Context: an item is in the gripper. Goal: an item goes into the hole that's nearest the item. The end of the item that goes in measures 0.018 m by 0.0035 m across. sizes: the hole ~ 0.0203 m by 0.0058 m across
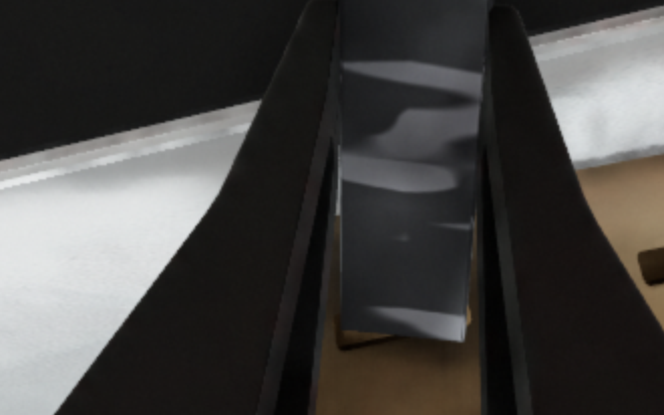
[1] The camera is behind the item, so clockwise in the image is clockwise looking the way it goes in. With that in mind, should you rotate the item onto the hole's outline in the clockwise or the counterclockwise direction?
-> Rotate it in the counterclockwise direction.

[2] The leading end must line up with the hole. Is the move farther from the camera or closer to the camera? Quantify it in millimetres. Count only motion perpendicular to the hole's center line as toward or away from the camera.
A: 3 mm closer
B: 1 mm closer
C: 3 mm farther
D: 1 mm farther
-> C

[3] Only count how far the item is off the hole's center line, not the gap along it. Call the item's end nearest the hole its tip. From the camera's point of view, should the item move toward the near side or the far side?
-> Toward the far side.

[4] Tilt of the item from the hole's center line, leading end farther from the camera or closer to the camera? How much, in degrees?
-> Closer, 23 degrees

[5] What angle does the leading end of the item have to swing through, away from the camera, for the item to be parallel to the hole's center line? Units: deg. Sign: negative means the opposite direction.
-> 23

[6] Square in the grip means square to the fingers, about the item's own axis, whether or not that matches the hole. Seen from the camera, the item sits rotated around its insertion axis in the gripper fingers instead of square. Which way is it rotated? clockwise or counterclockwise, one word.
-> clockwise

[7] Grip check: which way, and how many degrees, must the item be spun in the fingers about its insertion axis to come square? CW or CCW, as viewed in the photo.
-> CCW 6°
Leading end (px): (403, 329)
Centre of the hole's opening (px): (402, 319)
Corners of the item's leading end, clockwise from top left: (343, 313), (466, 326), (464, 344), (339, 332)
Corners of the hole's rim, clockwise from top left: (330, 315), (464, 287), (472, 324), (337, 352)
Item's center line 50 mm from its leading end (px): (414, 49)
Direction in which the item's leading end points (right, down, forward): [-0.09, 0.77, 0.63]
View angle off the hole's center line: 17 degrees
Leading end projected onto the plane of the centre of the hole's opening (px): (402, 336)
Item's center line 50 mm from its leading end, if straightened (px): (413, 190)
